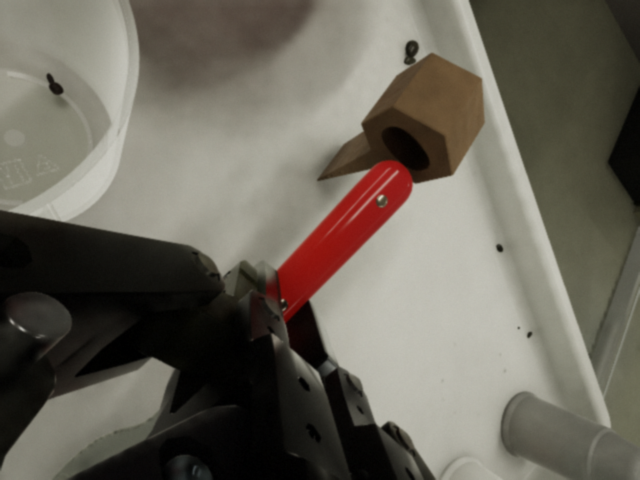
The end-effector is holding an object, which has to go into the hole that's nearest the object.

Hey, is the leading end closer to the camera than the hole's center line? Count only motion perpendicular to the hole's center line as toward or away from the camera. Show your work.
Leading end at (404, 168), hole at (405, 149)
Gap along the axis ≈ 3.3 mm
Pushed straight in, it lands at (409, 161)
Its miss has a component of 8.4 px farther from the camera
Scale that way ≈ 1.66 px/mm
Offset = 8.4 / 1.66 = 5.1 mm
Answer: No
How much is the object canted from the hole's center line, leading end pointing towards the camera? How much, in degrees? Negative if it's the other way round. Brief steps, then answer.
If it were straight, the object would be seen about 57° from end-on
It's seen about 66° from end-on
Its tail end leans 66 - 57 = 9° farther from the camera, so its leading end points closer to the camera
Answer: +9
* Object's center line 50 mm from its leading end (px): (309, 267)
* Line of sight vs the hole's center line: 55°
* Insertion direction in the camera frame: [0.55, -0.78, 0.29]
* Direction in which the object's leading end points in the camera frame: [0.69, -0.71, 0.12]
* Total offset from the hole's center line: 6.2 mm
